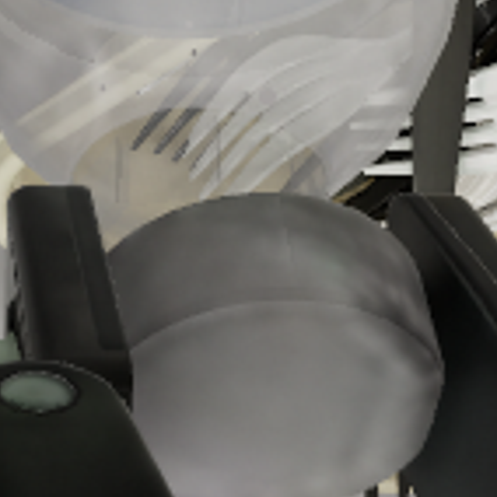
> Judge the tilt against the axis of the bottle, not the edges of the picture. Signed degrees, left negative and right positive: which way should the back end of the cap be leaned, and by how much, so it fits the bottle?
-5.4°

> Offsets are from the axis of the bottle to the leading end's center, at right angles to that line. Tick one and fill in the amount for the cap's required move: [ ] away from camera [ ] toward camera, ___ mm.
Away from camera, 7 mm

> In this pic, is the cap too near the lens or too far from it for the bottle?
Too near

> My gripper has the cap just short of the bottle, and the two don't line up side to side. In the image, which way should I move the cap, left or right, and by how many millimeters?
Left, 4 mm
